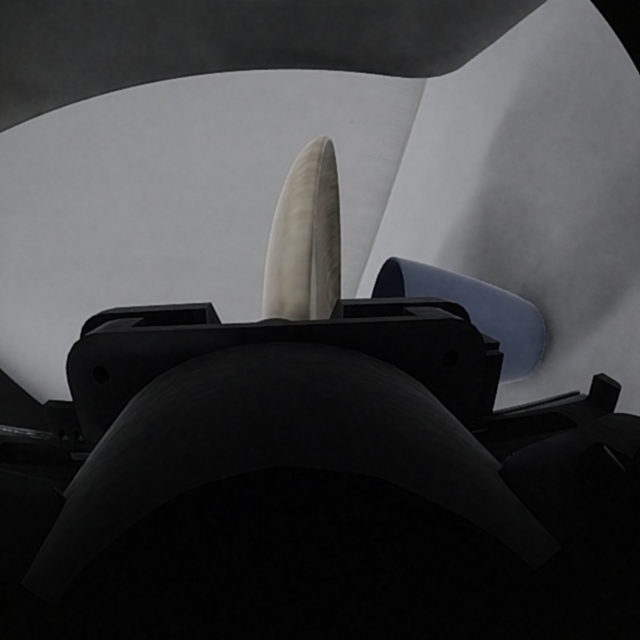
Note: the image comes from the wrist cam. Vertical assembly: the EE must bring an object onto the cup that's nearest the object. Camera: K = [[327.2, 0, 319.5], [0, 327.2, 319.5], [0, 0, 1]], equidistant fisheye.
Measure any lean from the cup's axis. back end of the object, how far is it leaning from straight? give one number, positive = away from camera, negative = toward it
+11.3°

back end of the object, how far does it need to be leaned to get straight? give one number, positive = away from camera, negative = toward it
-11.3°

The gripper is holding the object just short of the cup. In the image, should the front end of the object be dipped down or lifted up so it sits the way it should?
down
